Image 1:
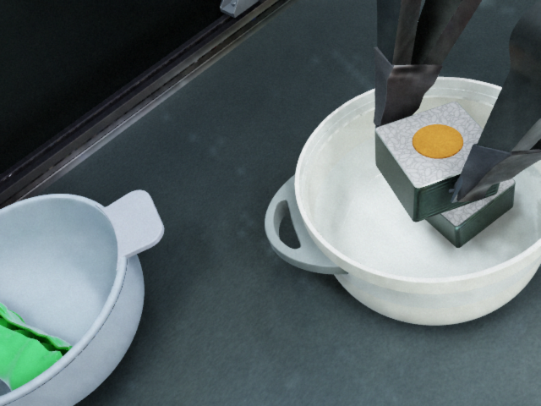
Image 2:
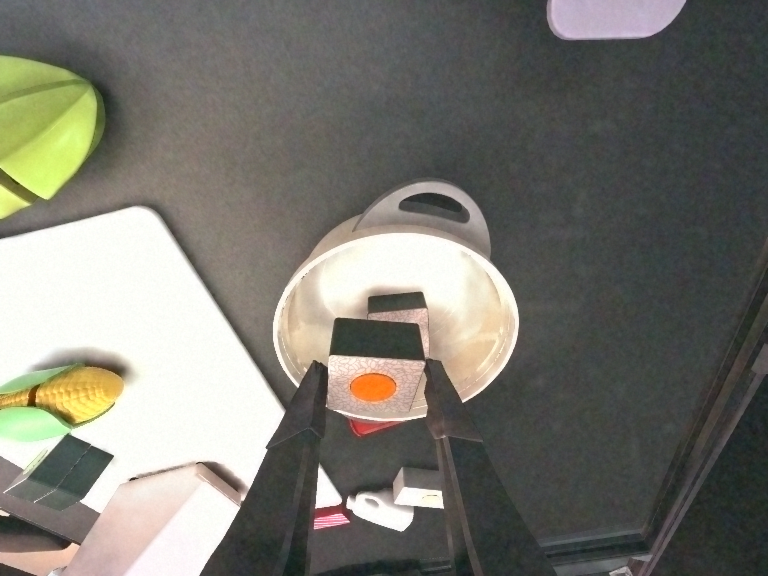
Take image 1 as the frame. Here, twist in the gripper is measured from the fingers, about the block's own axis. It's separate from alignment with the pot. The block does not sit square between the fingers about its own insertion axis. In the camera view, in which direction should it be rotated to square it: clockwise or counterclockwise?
Counterclockwise

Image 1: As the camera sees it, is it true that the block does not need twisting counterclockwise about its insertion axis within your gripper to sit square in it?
No

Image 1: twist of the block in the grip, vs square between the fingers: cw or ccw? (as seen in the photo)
cw

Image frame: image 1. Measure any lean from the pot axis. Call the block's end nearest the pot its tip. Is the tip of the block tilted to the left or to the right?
The tip is tilted to the left.

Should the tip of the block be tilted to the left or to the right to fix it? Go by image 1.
The tip should be tilted to the right.

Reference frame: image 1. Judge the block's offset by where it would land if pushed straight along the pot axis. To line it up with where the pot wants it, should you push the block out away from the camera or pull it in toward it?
Push out

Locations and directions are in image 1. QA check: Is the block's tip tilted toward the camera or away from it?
The tip is tilted 3° toward the camera.

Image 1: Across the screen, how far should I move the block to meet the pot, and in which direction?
3.6 mm to the left
